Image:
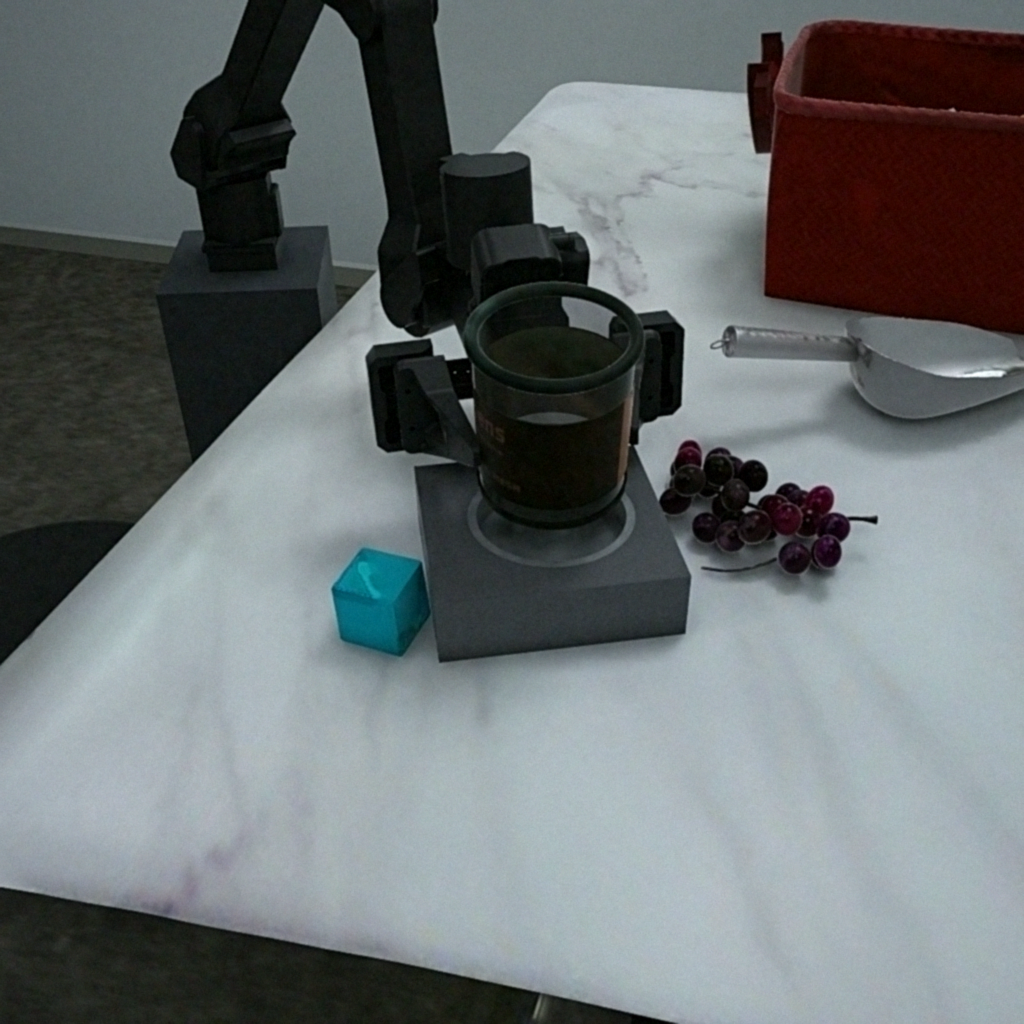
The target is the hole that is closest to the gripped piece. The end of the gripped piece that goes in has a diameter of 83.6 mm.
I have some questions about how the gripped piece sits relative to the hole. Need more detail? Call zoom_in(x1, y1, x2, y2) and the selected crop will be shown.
zoom_in(350, 170, 810, 630)
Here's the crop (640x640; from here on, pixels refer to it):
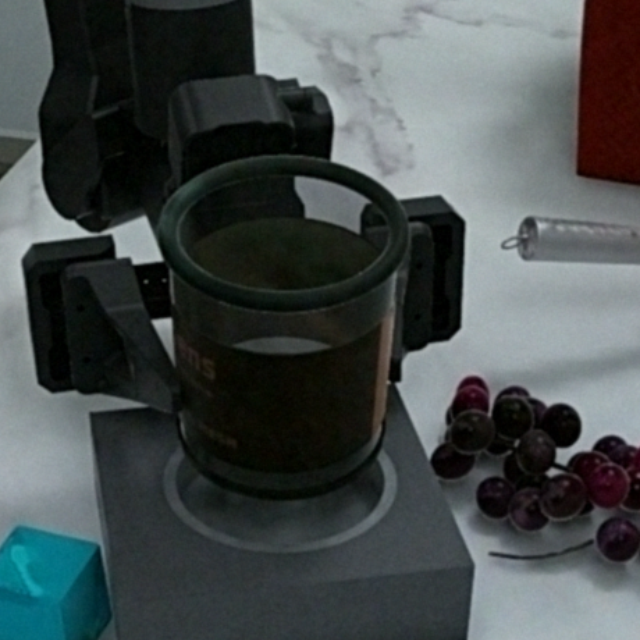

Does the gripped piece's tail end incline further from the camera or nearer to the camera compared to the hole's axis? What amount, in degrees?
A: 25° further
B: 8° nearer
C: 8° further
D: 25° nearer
B

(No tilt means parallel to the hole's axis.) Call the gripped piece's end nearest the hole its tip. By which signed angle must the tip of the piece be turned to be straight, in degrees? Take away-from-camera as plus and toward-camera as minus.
-8°

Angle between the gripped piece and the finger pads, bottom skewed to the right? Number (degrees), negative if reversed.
1
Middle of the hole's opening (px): [279, 478]
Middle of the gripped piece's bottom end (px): [280, 428]
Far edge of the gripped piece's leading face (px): [281, 361]
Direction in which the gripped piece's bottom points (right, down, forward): [0.02, 0.72, 0.70]
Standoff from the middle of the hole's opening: 25.4 mm
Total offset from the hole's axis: 0.5 mm
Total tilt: 8°
